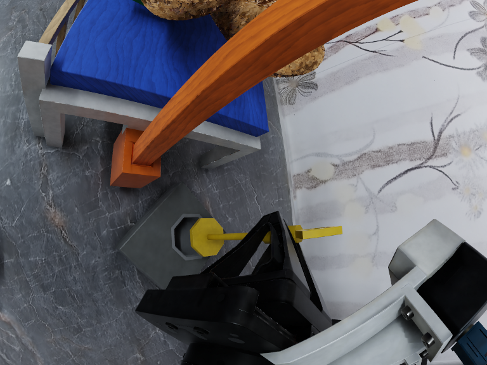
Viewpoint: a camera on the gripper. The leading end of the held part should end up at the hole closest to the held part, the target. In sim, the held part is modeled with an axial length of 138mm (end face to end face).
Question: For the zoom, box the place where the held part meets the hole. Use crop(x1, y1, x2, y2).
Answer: crop(130, 150, 320, 340)
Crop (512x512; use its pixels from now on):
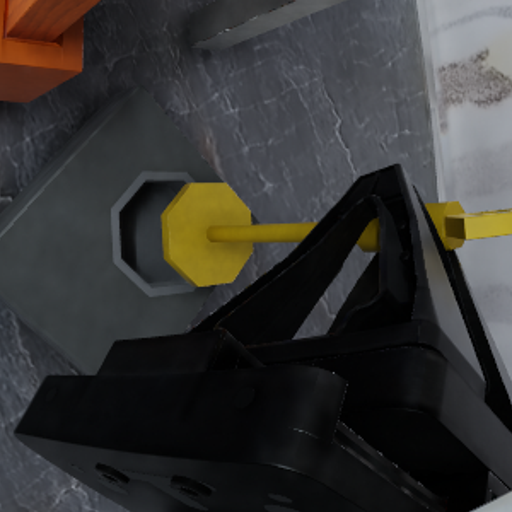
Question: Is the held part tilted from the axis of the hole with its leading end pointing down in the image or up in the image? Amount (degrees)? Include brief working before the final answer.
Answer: Leading end at (205, 234)
50 mm back along its center line: (297, 232)
If it were straight, that would be at (295, 233)
The difference has a component of 1.3 px up in the image
At about 3.18 px/mm, that's 1.3 / 3.18 = 0.4 mm
Its back end leans asin(0.4 / 50) = 0° that way
So: 0 degrees
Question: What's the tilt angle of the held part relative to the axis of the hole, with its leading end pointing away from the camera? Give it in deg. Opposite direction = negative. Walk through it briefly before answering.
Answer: If it were straight, the held part would be seen about 34° from end-on
It's seen about 35° from end-on
Its back end leans 35 - 34 = 1° farther from the camera, so its leading end points closer to the camera
So: -1
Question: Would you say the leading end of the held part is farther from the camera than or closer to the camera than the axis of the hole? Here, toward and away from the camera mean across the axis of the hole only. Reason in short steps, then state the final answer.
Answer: Leading end at (205, 234), hole at (167, 233)
Gap along the axis ≈ 4.5 mm
Pushed straight in, it lands at (198, 233)
Its miss has a component of 30.7 px farther from the camera
Scale that way ≈ 2.26 px/mm
Offset = 30.7 / 2.26 = 13.6 mm
So: Farther
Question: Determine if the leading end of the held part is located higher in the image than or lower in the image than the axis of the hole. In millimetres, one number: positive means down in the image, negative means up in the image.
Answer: 0.1
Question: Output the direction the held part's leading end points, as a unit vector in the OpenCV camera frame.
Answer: [-0.70, 0.19, 0.69]
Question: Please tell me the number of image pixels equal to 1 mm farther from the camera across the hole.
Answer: 2.3
